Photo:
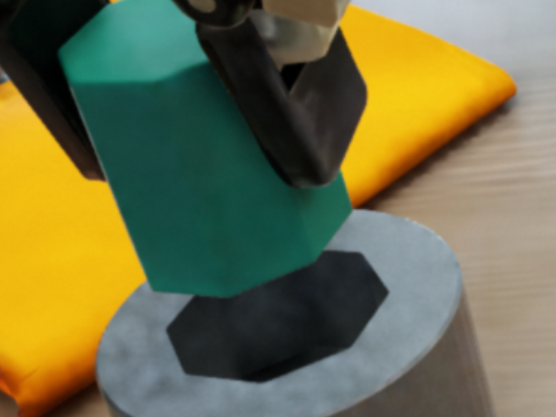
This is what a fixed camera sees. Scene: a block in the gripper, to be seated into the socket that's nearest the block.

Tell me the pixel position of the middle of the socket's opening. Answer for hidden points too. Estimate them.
(276, 311)

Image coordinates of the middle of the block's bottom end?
(243, 232)

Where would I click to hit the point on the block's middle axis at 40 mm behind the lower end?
(171, 27)

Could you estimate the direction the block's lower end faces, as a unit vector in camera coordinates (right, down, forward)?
[0.23, 0.82, 0.52]

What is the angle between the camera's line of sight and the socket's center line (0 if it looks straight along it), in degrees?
57 deg

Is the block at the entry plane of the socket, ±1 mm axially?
No

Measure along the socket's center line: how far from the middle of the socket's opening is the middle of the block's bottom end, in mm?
13.7 mm

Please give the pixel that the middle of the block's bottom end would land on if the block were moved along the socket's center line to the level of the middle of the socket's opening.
(264, 296)

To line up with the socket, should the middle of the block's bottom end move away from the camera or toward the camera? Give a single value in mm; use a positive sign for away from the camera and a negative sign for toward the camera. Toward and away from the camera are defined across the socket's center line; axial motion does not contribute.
-5.7

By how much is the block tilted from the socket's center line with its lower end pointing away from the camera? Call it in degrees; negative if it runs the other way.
1
